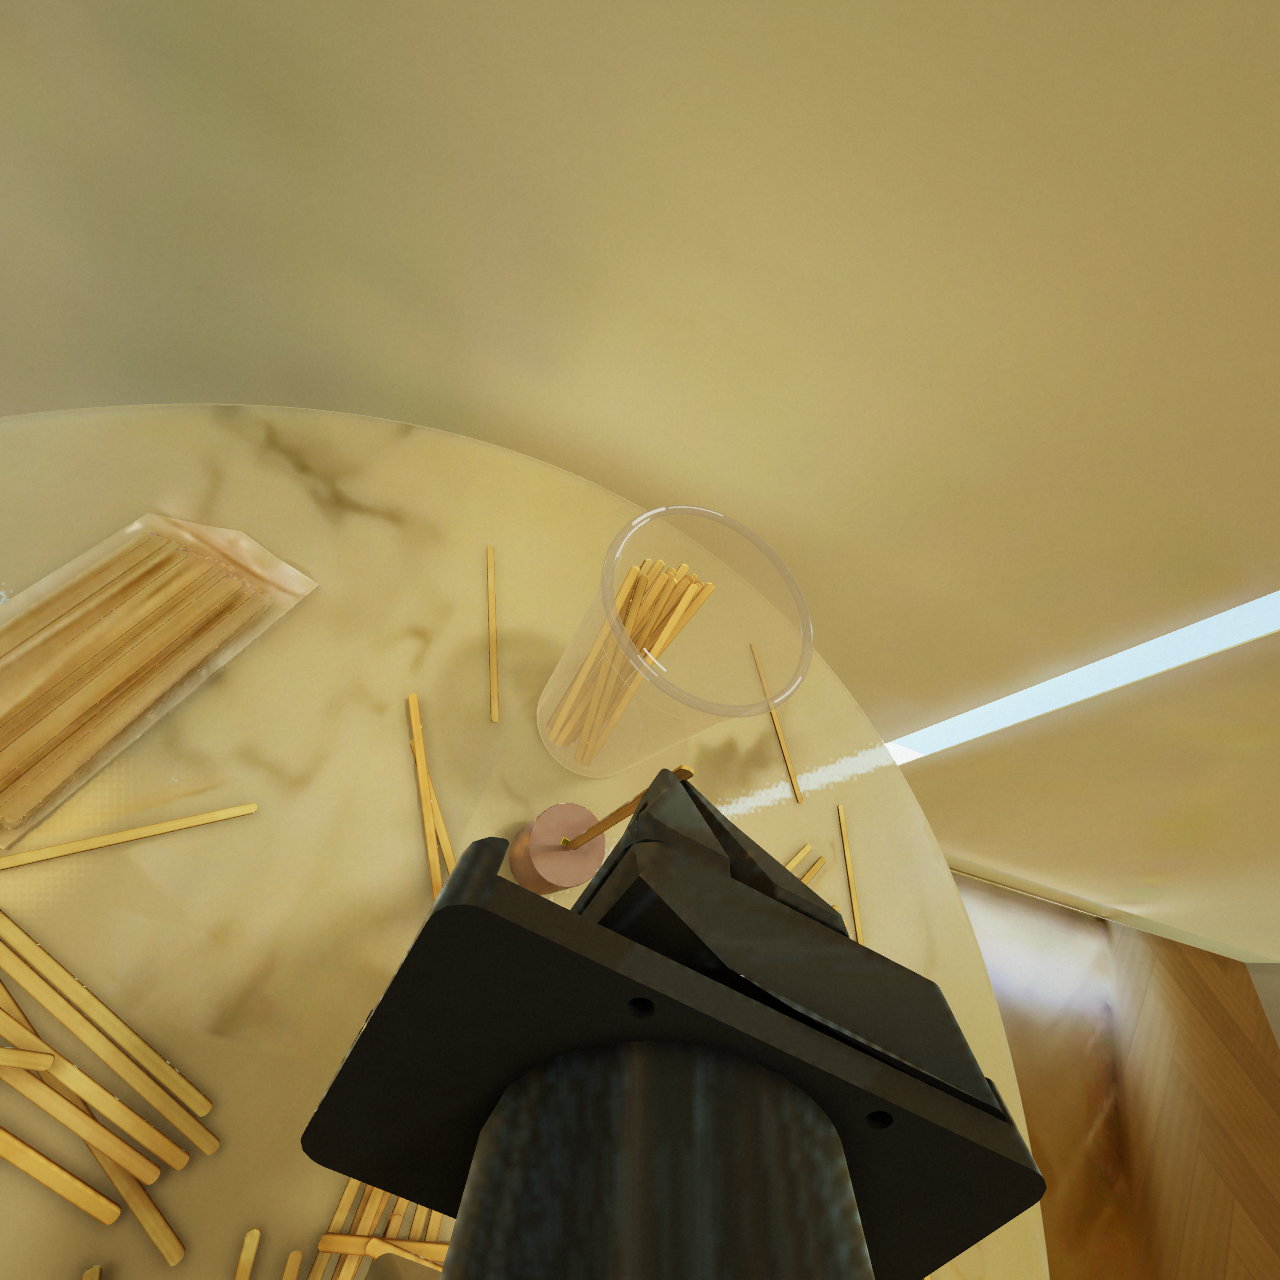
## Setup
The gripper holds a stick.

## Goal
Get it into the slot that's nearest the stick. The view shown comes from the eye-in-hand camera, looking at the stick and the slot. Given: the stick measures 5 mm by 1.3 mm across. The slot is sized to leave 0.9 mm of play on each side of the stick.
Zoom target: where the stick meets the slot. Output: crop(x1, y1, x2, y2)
crop(520, 810, 620, 910)
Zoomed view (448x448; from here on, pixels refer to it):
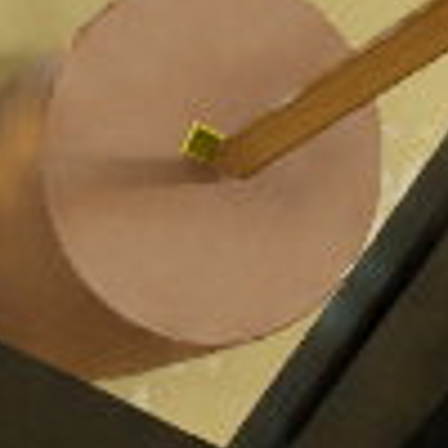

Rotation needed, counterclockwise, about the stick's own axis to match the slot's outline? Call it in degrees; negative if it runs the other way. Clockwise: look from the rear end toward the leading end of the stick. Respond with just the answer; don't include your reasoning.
1

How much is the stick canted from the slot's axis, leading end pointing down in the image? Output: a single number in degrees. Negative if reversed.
2

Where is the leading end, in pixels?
(222, 167)

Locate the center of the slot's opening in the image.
(217, 150)

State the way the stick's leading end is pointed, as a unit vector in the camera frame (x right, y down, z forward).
[-0.38, 0.49, 0.79]

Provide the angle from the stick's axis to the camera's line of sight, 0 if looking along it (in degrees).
19

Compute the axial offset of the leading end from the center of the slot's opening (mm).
0.3

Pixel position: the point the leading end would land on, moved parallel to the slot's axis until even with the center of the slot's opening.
(222, 167)

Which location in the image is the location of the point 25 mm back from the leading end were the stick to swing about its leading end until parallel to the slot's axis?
(296, 131)
